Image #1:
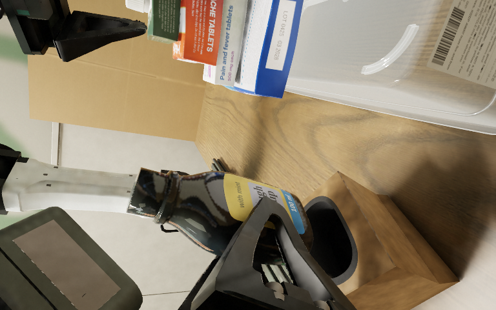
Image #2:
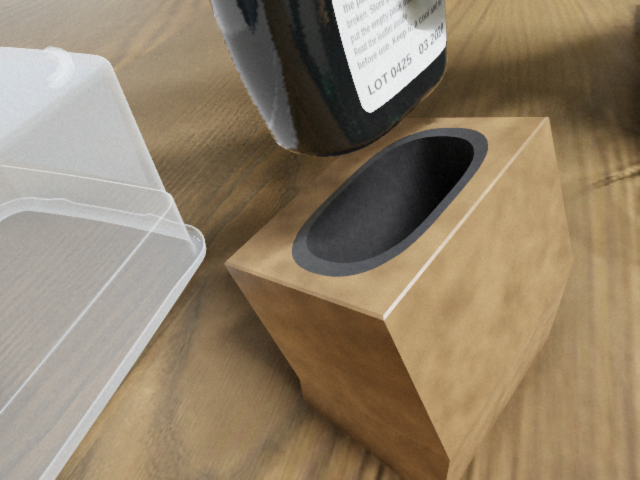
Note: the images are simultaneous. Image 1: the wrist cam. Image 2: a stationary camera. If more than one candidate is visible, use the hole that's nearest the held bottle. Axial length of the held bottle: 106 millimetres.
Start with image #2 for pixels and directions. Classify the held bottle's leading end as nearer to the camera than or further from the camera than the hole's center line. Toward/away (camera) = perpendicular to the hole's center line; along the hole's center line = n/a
nearer
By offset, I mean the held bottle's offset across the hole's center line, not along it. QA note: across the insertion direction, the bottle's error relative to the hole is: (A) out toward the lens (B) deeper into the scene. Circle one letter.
A
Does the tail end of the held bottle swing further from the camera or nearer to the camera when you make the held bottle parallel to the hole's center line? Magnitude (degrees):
further, 5 deg
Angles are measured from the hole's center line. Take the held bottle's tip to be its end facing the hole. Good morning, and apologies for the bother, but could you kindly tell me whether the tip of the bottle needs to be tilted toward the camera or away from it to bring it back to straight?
Toward
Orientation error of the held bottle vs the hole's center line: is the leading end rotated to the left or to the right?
left
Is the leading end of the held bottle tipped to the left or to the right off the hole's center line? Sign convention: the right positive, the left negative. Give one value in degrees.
-6
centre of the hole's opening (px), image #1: (324, 236)
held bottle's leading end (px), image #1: (294, 227)
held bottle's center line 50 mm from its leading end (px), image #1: (229, 212)
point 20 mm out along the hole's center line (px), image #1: (305, 228)
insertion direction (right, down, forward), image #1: [0.78, 0.41, 0.47]
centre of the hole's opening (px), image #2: (390, 192)
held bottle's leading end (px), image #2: (364, 106)
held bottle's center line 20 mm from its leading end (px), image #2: (344, 25)
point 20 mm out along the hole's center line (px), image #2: (366, 130)
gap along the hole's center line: 27.1 mm
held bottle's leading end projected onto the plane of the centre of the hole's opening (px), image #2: (397, 195)
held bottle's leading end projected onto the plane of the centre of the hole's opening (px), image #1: (320, 237)
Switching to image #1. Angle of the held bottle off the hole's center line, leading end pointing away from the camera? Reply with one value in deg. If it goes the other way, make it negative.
-5
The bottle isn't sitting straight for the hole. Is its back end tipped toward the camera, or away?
Away
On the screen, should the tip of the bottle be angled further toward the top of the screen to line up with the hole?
No
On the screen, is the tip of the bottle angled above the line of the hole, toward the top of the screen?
Yes
